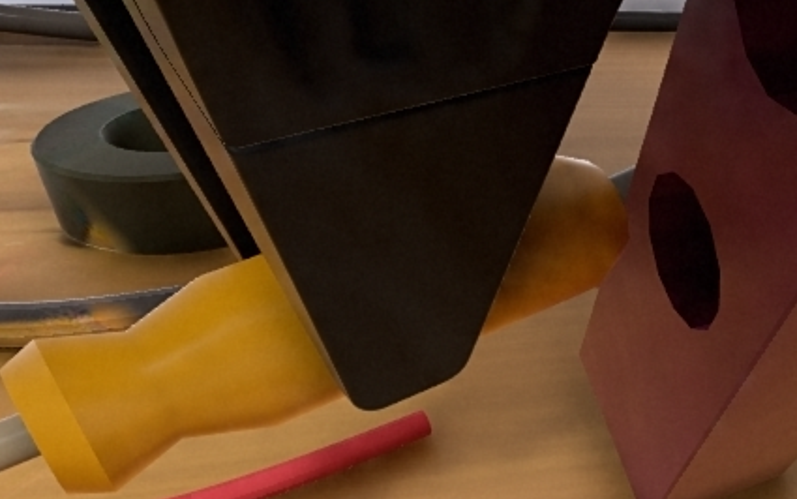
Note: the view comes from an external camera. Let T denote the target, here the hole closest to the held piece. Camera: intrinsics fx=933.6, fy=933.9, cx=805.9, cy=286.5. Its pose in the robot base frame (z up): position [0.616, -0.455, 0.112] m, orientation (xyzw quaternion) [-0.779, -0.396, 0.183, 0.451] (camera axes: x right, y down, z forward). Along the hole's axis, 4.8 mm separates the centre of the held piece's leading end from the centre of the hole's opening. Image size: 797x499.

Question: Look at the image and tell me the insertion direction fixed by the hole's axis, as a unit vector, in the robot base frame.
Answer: [0.11, 0.99, 0.00]

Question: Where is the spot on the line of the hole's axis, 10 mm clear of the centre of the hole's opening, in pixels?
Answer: (600, 270)

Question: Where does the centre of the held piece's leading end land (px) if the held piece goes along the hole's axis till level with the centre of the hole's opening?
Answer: (643, 198)

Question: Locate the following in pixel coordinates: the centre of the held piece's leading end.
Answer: (606, 205)

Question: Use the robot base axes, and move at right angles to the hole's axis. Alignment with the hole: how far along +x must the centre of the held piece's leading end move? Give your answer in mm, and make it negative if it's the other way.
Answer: 11

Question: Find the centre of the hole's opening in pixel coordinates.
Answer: (682, 251)

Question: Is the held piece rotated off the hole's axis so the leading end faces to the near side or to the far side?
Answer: far side

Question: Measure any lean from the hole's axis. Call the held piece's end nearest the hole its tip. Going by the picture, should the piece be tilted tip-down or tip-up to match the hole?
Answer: tip-down

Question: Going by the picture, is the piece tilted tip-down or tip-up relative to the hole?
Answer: tip-up

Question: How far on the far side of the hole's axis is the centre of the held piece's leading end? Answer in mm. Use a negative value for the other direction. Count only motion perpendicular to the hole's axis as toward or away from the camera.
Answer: 9

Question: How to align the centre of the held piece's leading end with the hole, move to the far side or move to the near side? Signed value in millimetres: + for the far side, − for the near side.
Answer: -9

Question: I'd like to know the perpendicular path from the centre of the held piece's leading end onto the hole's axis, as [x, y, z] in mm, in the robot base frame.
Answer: [11.0, -1.2, -1.8]
